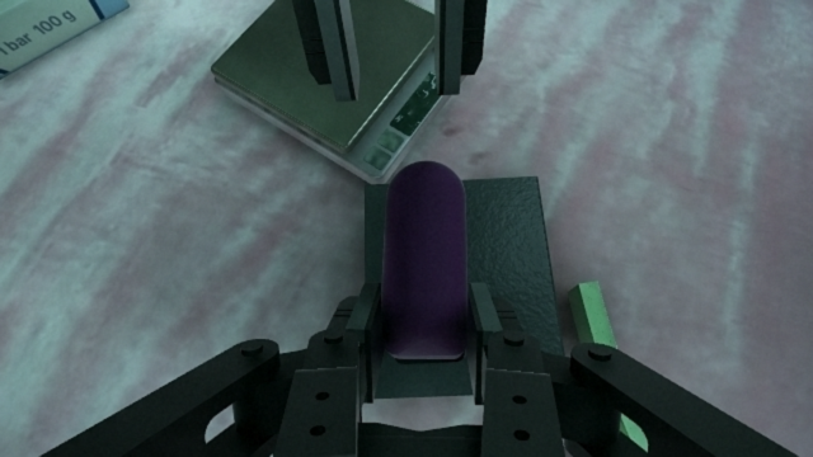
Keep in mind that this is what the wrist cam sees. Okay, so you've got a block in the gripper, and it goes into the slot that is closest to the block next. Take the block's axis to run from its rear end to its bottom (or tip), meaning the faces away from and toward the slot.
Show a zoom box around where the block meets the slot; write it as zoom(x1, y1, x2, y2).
zoom(280, 120, 560, 400)
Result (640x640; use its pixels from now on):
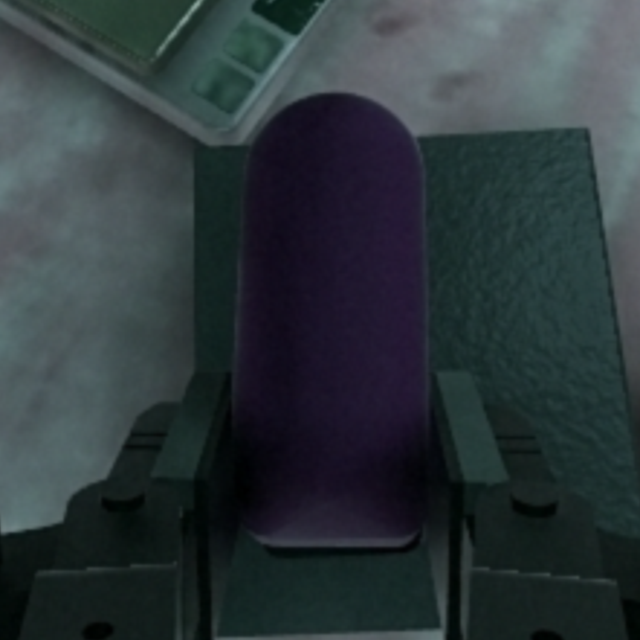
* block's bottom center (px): [334, 346]
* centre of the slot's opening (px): [334, 371]
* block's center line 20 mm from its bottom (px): [332, 310]
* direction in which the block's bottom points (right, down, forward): [0.05, 0.35, 0.94]
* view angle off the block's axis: 15°
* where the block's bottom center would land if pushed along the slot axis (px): [334, 380]
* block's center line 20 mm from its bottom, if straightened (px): [334, 311]
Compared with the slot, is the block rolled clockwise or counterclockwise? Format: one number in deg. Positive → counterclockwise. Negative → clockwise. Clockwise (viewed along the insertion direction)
-3
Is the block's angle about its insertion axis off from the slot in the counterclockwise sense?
No.
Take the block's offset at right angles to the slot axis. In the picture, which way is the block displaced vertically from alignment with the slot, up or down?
Down
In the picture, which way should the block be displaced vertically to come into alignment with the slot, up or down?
Up
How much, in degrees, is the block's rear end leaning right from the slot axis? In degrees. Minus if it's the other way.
-1
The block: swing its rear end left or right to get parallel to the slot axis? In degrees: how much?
1° right
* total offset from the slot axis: 1.8 mm
